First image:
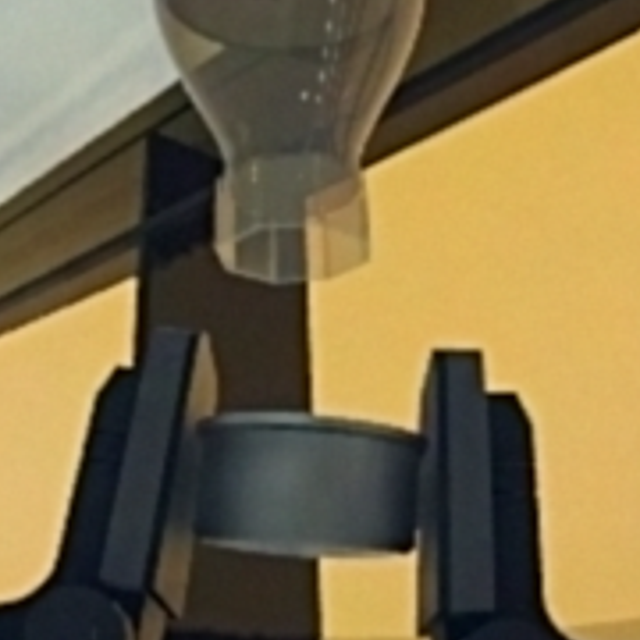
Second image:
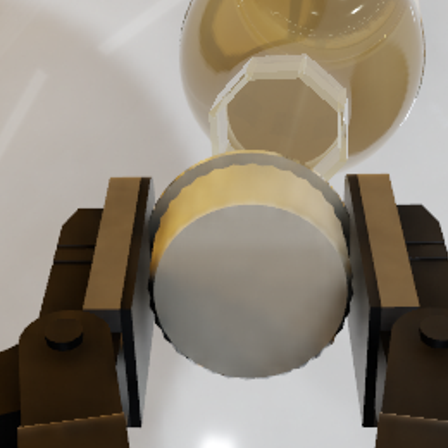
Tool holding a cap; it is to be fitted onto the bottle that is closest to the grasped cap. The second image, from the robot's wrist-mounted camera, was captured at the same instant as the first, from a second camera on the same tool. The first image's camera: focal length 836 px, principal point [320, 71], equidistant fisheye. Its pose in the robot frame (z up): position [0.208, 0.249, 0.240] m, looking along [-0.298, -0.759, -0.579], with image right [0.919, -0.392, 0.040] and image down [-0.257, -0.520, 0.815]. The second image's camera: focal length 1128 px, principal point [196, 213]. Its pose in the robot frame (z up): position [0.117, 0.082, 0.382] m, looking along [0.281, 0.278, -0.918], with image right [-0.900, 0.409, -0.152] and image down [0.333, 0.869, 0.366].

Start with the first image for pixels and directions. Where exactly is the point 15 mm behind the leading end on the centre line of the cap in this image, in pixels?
[303, 543]
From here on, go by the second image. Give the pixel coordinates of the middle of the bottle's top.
[277, 137]
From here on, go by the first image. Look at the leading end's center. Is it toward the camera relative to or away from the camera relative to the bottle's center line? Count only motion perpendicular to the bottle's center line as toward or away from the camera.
toward
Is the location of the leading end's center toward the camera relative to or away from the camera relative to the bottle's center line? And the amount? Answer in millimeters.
toward, 8 mm
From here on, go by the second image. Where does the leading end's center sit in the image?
[249, 248]
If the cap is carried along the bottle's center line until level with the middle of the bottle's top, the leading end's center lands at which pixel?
[268, 179]
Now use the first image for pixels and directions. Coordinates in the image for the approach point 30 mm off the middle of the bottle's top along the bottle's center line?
[301, 436]
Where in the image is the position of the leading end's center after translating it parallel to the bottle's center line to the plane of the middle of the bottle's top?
[304, 234]
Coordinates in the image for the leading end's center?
[312, 439]
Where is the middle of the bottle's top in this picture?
[295, 255]
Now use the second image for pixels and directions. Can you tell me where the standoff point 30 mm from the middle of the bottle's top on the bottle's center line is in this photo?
[261, 195]
